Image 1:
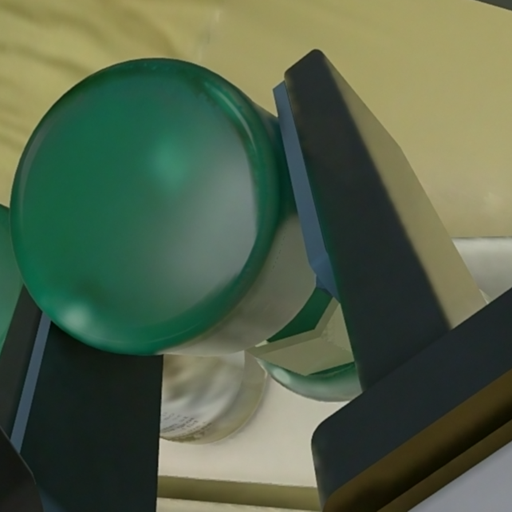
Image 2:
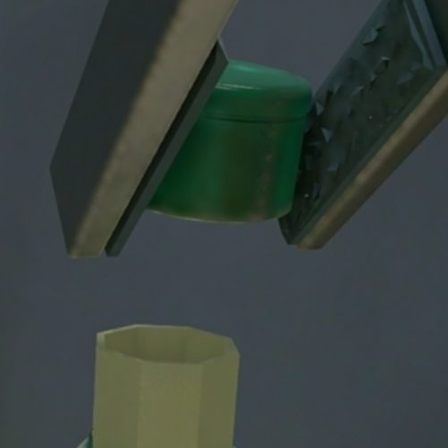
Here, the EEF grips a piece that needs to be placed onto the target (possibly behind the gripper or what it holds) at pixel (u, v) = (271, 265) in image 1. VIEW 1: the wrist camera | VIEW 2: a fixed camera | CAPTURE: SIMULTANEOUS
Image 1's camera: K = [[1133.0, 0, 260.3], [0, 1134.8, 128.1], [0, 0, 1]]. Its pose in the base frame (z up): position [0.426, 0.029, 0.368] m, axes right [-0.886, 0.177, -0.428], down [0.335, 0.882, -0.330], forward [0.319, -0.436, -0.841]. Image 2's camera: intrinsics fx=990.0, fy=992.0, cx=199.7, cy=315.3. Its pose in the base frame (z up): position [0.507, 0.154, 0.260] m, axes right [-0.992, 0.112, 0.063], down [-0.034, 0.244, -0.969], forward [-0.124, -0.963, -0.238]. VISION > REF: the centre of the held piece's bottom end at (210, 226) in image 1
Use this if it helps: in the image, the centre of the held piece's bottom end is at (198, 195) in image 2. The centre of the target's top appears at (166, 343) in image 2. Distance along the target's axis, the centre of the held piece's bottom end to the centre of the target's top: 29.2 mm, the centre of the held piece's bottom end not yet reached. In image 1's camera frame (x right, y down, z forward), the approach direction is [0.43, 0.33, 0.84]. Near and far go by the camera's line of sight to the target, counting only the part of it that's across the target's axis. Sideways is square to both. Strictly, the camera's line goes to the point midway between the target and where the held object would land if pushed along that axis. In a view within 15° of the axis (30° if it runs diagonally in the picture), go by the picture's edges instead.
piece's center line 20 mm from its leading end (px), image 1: (144, 203)
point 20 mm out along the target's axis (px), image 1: (213, 233)
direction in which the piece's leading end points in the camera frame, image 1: [0.35, 0.21, 0.91]
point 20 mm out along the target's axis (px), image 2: (172, 241)
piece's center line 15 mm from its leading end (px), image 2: (209, 114)
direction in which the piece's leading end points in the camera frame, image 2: [-0.13, 0.92, 0.37]
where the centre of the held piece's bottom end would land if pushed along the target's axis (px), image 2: (189, 347)
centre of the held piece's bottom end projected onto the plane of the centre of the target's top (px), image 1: (297, 274)
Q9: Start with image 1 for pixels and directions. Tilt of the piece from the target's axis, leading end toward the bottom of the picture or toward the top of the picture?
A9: up
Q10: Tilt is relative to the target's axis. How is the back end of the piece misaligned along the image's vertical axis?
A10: Tilted down
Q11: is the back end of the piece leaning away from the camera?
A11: no
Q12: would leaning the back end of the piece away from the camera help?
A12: yes
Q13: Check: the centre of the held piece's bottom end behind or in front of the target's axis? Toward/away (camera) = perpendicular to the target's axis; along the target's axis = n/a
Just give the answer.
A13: in front
